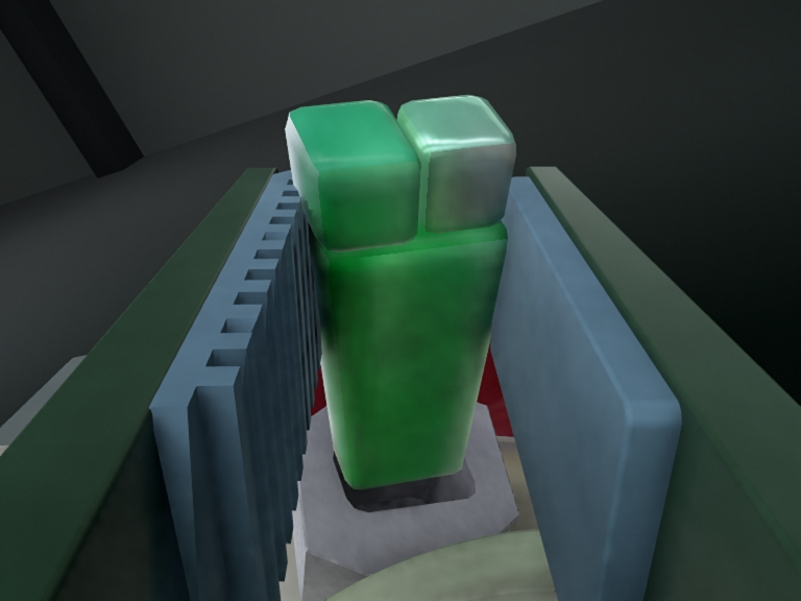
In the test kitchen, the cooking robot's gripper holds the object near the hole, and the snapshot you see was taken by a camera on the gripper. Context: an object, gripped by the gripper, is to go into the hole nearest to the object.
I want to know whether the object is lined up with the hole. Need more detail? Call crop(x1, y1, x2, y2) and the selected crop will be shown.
crop(200, 100, 680, 580)
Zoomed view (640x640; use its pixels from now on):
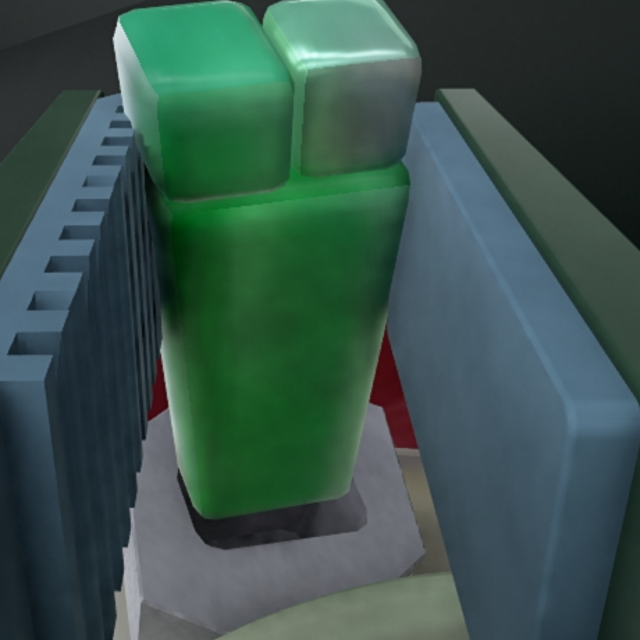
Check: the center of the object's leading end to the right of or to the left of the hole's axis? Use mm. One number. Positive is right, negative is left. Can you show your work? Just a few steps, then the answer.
Leading end at [262, 480], hole at [272, 495]
Gap along the axis ≈ 3.2 mm
Pushed straight in, it lands at [259, 489]
Its miss has a component of 13.7 px left
Scale that way ≈ 7.15 px/mm
Offset = 13.7 / 7.15 = 1.9 mm
=> -1.9
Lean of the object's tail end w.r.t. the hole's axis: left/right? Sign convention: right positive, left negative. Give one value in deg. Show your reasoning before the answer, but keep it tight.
Leading end at [262, 480]
50 mm back along its center line: [277, 267]
If it were straight, that would be at [331, 270]
The difference has a component of 52.1 px left
At about 10.66 px/mm, that's 52.1 / 10.66 = 4.9 mm
Its tail end leans asin(4.9 / 50) = 6° that way, so its leading end points right
=> -6
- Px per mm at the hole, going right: 7.2
